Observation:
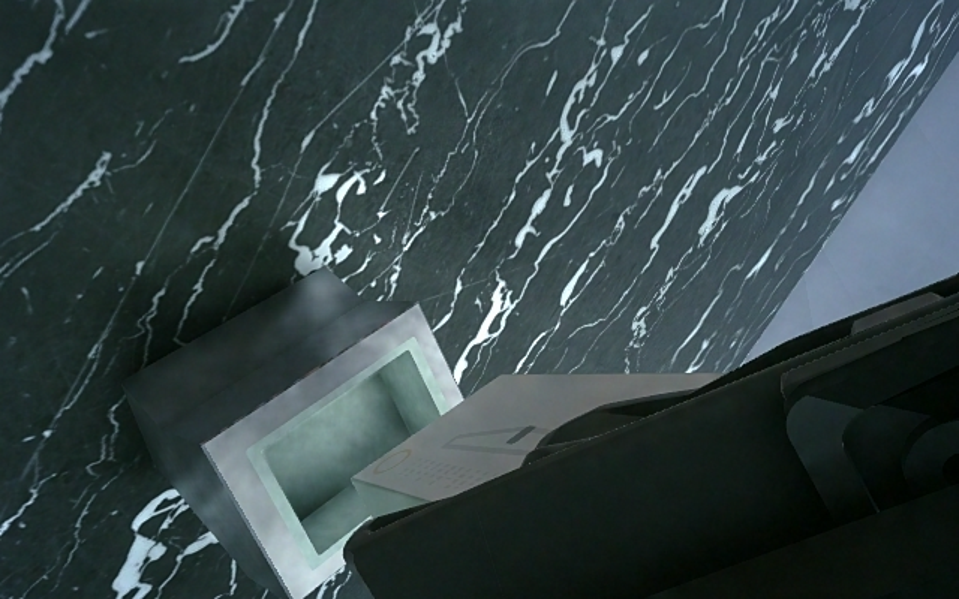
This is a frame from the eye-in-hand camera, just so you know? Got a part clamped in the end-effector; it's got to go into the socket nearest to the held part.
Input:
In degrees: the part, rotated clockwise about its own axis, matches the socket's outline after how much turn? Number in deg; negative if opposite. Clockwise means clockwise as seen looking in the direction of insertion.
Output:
0

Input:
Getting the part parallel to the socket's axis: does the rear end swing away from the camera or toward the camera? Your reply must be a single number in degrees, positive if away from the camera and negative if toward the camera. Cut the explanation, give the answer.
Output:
10

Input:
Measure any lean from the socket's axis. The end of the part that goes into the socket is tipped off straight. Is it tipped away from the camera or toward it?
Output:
away

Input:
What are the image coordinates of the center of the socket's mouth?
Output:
(365, 449)

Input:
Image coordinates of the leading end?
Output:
(457, 476)

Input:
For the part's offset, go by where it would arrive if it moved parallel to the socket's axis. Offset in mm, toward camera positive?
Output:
-10 mm

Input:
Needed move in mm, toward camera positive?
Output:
10 mm

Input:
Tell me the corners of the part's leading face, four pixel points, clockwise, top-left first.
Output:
(348, 478), (501, 373), (556, 474), (411, 586)

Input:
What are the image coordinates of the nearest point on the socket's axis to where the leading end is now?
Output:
(427, 466)

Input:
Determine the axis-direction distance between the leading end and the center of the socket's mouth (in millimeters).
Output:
35 mm

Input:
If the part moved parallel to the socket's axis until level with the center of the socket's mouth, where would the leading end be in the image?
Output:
(393, 458)

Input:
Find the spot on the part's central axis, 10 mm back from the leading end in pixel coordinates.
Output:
(473, 480)

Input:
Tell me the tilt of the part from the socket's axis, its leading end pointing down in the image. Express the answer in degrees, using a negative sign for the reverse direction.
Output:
1
